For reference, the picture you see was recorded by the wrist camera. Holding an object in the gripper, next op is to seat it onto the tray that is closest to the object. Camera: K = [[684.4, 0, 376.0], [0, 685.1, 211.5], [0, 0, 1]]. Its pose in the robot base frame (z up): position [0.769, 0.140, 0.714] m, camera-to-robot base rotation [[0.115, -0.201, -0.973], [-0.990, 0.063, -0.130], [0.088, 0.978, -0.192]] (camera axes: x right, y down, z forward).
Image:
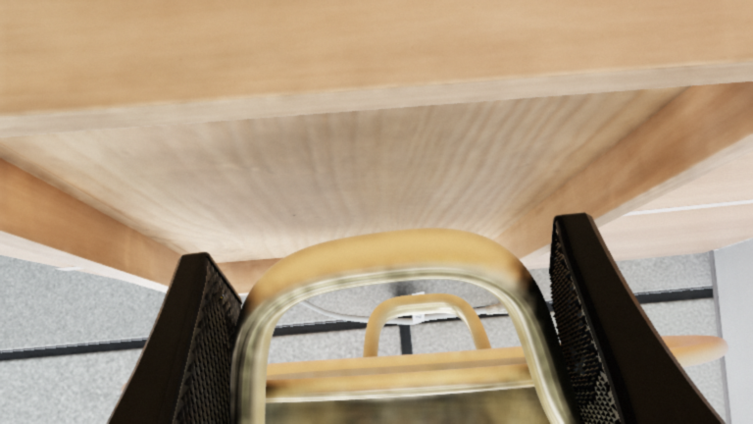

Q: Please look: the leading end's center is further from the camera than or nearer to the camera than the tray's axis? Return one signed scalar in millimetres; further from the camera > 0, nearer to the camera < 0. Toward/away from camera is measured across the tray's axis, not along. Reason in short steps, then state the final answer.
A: Leading end at x=409, y=276, tray at x=348, y=247
Gap along the axis ≈ 10.0 mm
Pushed straight on, it lands at x=406, y=244
Its miss has a component of 2.5 px further from the camera
Scale that way ≈ 0.46 px/mm
Offset = 2.5 / 0.46 = 5.4 mm
Answer: 5.4

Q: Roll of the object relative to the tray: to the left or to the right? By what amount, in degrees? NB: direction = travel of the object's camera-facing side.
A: 7 degrees left

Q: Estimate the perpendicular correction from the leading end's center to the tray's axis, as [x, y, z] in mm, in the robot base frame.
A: [3.0, 18.4, 0.0]

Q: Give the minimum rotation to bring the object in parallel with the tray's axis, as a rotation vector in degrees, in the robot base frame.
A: [0, 1, 0]

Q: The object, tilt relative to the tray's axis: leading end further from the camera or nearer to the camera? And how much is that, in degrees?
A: 1 degree nearer

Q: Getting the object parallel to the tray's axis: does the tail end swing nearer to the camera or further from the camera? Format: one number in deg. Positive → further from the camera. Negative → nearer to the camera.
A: -1

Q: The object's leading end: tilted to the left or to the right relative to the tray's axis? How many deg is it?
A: 1 degree right

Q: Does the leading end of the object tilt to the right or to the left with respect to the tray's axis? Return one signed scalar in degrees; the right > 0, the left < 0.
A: 1

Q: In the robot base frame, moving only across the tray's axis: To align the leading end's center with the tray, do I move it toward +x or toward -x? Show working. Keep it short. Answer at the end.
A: Move to the right ≈ -17.8 mm, along [0.13, -0.99, 0.00]
Move further from the camera ≈ -5.4 mm, along [-0.99, -0.13, 0.00]
x: -17.8 × 0.13 + -5.4 × -0.99 = 3.0 mm
Answer: +x

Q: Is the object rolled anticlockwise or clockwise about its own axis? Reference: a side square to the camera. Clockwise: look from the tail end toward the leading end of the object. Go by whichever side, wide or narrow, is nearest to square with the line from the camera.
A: anticlockwise

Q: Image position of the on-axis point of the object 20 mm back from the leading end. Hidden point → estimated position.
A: x=415, y=342

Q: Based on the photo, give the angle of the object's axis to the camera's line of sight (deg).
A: 85

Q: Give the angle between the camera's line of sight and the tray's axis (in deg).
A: 82

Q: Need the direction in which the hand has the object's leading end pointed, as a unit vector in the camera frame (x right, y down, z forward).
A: [-0.08, -0.98, 0.18]
